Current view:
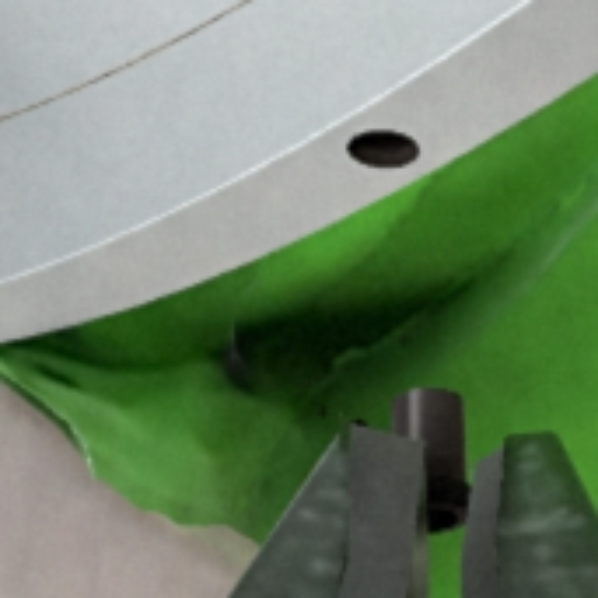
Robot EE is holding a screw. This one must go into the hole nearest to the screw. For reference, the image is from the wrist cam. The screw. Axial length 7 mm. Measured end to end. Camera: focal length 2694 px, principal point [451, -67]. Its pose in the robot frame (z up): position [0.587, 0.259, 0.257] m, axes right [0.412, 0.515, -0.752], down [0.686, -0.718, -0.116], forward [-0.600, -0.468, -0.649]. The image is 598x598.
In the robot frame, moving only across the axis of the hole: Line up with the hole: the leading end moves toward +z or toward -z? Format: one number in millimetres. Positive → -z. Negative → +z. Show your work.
Move to the right ≈ -3.5 mm, along [0.45, 0.47, -0.76]
Move away from the viewer ≈ -1.4 mm, along [-0.10, -0.82, -0.56]
z: -3.5 × -0.76 + -1.4 × -0.56 = 3.4 mm
Answer: -3.4
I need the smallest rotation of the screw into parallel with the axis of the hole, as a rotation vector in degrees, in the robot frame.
[0, -4, -3]
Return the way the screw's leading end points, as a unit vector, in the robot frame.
[-0.92, 0.28, -0.26]
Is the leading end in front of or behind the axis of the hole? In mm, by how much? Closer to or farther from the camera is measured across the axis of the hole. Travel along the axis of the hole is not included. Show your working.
Leading end at [428, 404], hole at [383, 149]
Gap along the axis ≈ 16.0 mm
Pushed straight in, it lands at [440, 164]
Its miss has a component of 12.2 px away from the viewer
Scale that way ≈ 8.64 px/mm
Offset = 12.2 / 8.64 = 1.4 mm
Answer: 1.4 mm behind
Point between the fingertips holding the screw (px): [437, 416]
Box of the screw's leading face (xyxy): [391, 387, 464, 420]
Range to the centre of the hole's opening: 16.3 cm
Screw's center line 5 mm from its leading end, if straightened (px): [423, 485]
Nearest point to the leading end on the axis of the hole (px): [367, 389]
